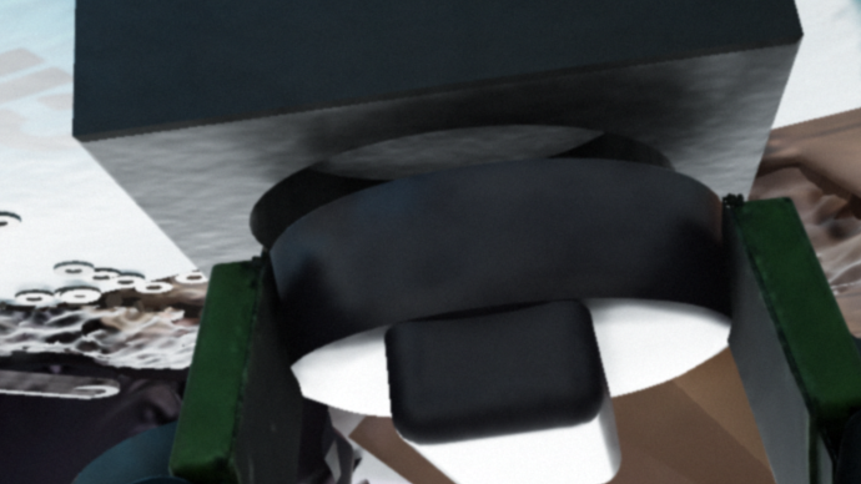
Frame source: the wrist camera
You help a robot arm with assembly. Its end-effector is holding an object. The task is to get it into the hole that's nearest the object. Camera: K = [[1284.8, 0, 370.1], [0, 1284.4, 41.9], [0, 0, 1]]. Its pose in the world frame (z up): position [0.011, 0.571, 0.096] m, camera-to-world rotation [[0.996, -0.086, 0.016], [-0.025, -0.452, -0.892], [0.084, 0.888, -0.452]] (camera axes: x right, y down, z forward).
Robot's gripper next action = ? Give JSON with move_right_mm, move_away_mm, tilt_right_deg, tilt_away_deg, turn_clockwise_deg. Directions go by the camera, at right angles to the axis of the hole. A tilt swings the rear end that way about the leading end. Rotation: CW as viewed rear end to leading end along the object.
{"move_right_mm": -3.9, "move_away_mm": 10.6, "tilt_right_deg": 0, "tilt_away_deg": 0, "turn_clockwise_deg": 0}
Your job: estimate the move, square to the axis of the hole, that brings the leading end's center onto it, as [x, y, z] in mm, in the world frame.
[-2.9, -10.9, 0.0]
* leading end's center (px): (493, 242)
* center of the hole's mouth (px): (462, 210)
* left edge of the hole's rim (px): (253, 235)
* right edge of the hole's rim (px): (675, 185)
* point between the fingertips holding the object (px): (499, 280)
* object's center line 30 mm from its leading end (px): (523, 468)
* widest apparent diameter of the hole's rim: 428 px
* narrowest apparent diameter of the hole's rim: 143 px
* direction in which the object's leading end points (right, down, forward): [-0.08, -0.89, 0.45]
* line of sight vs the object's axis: 72.5 degrees
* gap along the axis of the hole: 8.7 mm
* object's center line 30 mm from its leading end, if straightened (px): (524, 468)
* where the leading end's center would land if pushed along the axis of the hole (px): (485, 182)
